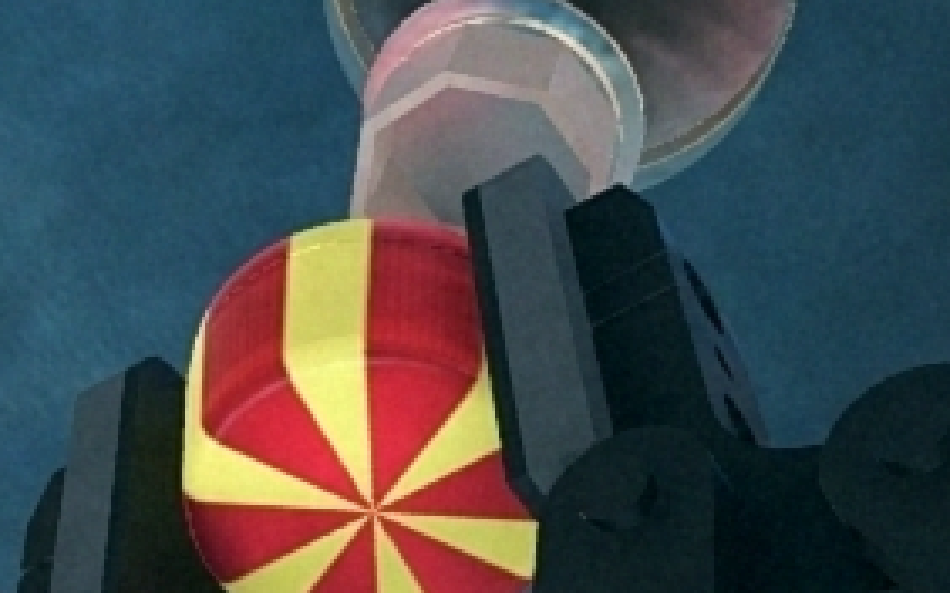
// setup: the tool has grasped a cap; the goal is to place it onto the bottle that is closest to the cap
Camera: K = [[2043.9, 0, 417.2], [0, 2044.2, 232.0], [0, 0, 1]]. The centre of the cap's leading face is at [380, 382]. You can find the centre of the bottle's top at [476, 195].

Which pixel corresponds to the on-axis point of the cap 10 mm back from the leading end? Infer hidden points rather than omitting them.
[376, 451]

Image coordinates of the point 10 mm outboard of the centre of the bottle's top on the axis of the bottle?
[460, 237]

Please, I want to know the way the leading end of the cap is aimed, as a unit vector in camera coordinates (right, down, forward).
[0.02, -0.48, 0.88]

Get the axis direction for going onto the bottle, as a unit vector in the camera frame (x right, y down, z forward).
[0.17, -0.42, 0.89]

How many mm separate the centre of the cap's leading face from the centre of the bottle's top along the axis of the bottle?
35 mm

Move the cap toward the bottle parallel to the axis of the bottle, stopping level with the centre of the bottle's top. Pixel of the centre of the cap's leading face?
[446, 211]

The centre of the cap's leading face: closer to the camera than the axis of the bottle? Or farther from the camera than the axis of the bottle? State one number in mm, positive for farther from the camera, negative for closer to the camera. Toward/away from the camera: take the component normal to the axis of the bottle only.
+3

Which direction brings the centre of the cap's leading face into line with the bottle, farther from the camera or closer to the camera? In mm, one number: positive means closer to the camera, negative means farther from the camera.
+3

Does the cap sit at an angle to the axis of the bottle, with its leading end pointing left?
yes

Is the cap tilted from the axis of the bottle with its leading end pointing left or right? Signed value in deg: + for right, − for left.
-10
